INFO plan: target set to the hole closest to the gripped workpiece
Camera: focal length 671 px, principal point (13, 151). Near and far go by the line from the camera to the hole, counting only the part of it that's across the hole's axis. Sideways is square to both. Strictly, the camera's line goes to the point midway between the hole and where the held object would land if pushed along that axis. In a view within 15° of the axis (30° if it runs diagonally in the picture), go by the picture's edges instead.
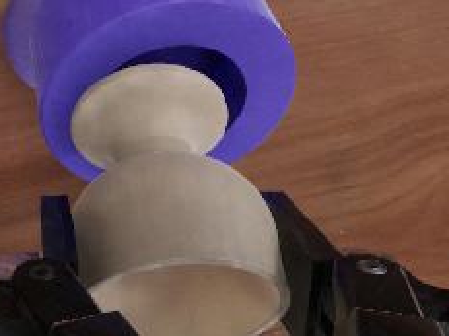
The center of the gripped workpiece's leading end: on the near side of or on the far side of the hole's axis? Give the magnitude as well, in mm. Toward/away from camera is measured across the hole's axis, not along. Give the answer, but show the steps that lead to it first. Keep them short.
Leading end at (146, 116), hole at (166, 108)
Gap along the axis ≈ 4.3 mm
Pushed straight in, it lands at (143, 106)
Its miss has a component of 9.3 px to the near side
Scale that way ≈ 2.55 px/mm
Offset = 9.3 / 2.55 = 3.6 mm
Final answer: near side, 3.6 mm

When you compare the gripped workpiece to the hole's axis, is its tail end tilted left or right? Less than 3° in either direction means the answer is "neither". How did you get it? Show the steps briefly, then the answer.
Leading end at (146, 116)
50 mm back along its center line: (173, 282)
If it were straight, that would be at (193, 272)
The difference has a component of 22.8 px left
At about 4.59 px/mm, that's 22.8 / 4.59 = 5.0 mm
Its tail end leans asin(5.0 / 50) = 6° that way, so its leading end points right
Final answer: left

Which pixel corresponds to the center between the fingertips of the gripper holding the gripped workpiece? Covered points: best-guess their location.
(156, 224)

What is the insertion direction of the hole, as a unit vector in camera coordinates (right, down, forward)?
[-0.07, -0.72, 0.69]

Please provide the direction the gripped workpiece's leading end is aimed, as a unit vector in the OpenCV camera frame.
[0.01, -0.77, 0.63]
